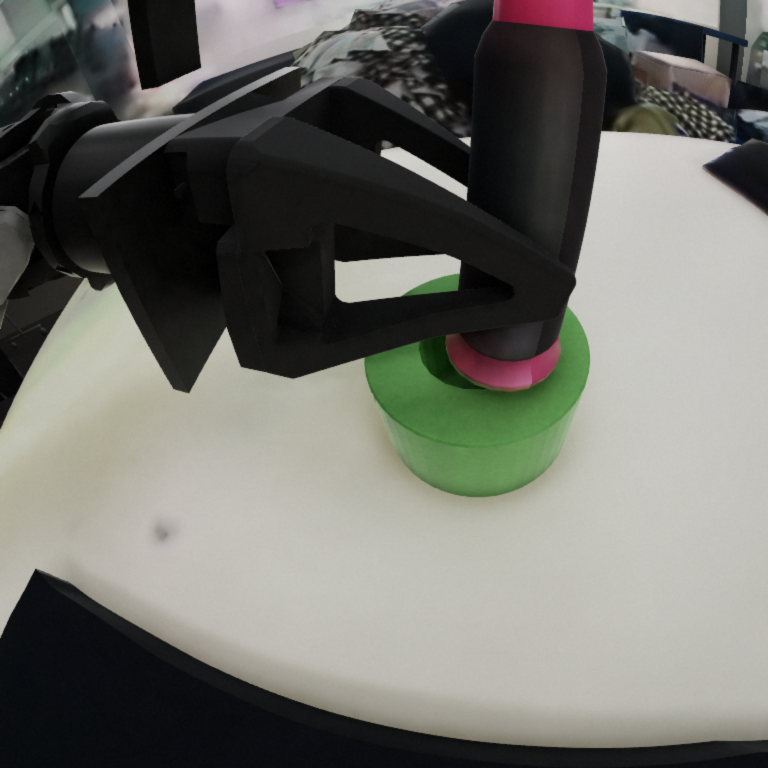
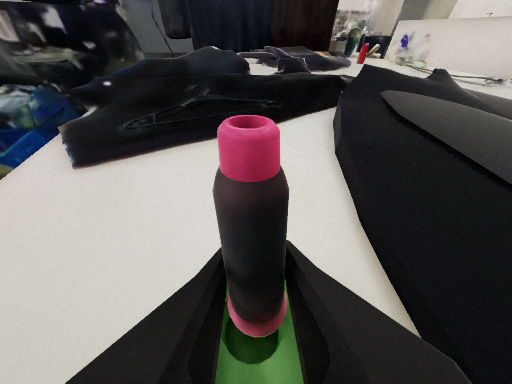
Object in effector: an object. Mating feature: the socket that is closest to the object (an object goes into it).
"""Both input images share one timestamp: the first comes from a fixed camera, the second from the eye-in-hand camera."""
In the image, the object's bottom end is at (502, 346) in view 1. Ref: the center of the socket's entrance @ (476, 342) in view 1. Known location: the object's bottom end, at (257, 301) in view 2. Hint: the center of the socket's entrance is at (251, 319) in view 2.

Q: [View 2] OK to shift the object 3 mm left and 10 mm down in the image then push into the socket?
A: No. Tilt the object's tail end 4.8 degrees down in the image, pivoting on its lower end. Then make that move, and guide it straight in.
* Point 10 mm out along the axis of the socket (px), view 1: (475, 323)
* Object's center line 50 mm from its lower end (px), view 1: (518, 223)
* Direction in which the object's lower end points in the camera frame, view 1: [0.12, 0.59, 0.80]
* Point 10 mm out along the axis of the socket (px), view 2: (251, 314)
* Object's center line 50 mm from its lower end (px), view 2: (256, 259)
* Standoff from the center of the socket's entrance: 3 mm
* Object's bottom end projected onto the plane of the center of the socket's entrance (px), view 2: (257, 302)
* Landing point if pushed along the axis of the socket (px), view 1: (502, 351)
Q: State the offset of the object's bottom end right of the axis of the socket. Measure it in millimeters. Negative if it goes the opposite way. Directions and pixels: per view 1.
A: +9
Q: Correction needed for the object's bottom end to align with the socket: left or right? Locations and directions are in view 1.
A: Left
